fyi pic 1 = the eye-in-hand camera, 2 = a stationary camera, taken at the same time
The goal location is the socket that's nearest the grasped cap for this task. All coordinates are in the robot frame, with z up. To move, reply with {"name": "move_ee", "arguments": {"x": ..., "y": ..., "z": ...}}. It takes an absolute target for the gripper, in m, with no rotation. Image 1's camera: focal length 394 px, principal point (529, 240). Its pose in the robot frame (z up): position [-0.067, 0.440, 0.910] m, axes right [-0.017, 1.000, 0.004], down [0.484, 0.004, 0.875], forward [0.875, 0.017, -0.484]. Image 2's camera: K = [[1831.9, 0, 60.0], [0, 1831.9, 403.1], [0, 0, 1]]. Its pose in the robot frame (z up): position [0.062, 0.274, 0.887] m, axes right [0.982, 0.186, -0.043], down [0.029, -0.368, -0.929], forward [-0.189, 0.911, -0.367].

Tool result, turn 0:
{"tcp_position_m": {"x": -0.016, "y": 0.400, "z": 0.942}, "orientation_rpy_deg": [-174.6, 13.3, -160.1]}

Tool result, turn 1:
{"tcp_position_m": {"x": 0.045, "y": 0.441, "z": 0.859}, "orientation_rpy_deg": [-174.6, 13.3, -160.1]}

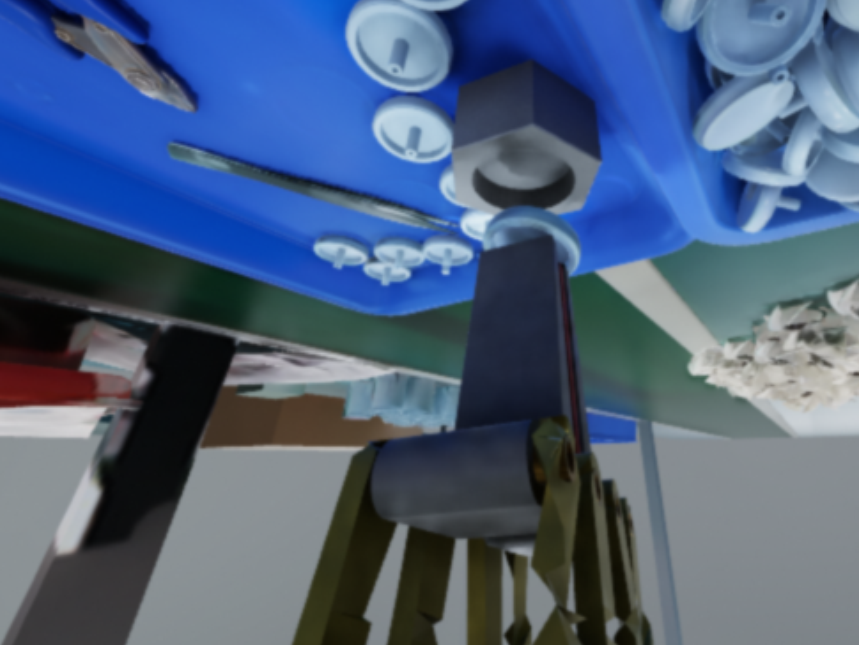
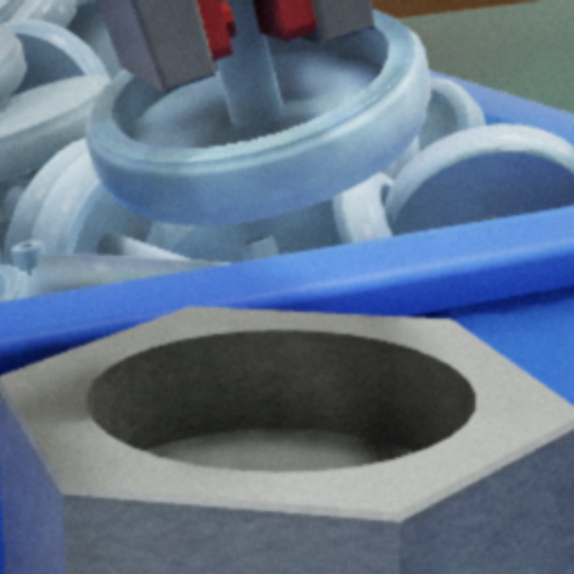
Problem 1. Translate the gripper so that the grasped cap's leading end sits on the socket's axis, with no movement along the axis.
{"name": "move_ee", "arguments": {"x": 0.047, "y": 0.438, "z": 0.859}}
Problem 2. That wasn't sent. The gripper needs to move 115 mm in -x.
{"name": "move_ee", "arguments": {"x": -0.070, "y": 0.441, "z": 0.859}}
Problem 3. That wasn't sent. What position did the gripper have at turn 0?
{"x": -0.016, "y": 0.400, "z": 0.942}
